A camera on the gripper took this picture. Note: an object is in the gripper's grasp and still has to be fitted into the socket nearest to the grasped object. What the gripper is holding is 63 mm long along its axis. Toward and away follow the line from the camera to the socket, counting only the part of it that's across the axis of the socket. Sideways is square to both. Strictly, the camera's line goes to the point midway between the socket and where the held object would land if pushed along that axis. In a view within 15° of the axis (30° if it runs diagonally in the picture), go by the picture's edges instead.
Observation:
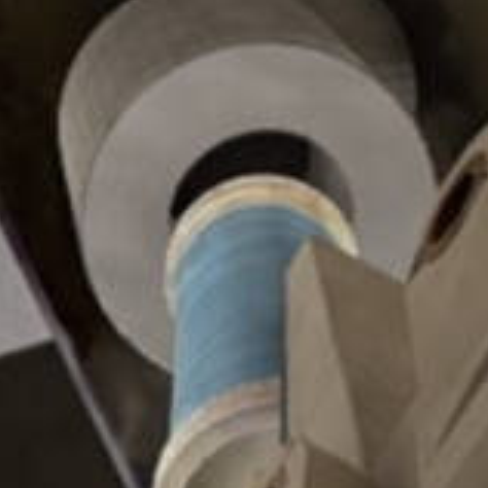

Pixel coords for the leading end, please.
(261,263)
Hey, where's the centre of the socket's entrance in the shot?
(262,218)
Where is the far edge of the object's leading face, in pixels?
(302,343)
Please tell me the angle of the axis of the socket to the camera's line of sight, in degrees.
20 degrees
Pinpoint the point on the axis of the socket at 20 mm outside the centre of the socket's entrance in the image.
(290,271)
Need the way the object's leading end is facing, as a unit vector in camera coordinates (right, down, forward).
[-0.02, -0.18, 0.98]
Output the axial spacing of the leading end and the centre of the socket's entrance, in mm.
29.1 mm
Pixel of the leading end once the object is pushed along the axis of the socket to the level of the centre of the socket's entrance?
(223,186)
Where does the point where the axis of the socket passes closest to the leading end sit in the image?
(305,299)
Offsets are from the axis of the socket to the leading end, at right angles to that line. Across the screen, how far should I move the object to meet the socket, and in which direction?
2.4 mm to the right
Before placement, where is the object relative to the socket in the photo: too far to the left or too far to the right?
It's too far to the left.
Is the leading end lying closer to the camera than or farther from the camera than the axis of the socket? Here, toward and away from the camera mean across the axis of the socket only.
closer
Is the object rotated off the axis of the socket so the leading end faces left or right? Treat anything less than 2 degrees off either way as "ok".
right
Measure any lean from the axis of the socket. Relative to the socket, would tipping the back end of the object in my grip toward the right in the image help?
Yes
